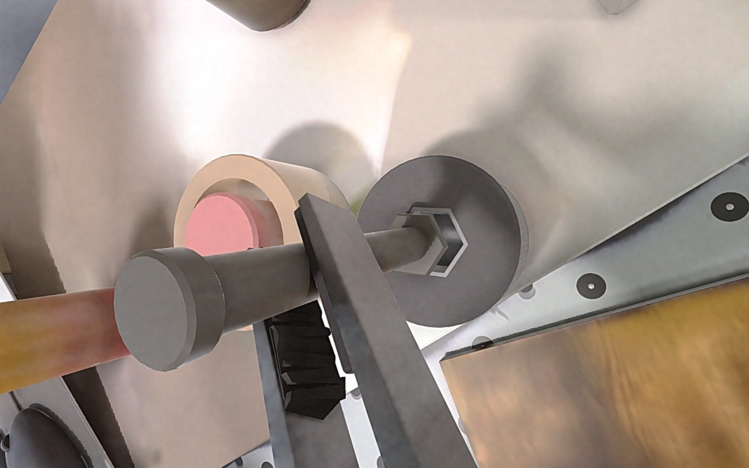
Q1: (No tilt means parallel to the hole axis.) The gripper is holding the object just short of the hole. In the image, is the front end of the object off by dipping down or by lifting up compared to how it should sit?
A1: up
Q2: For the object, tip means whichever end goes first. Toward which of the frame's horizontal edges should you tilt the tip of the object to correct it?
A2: Toward the bottom edge
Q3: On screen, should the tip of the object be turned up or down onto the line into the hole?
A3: down
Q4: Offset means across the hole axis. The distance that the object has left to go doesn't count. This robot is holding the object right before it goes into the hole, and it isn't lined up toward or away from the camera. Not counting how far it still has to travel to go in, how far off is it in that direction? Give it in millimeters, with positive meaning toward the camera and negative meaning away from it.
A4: -4.9 mm
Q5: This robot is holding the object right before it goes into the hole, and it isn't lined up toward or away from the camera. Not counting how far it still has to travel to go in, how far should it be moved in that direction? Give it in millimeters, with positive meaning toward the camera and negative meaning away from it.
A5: +4.9 mm
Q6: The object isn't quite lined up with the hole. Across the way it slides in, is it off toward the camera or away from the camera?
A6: away
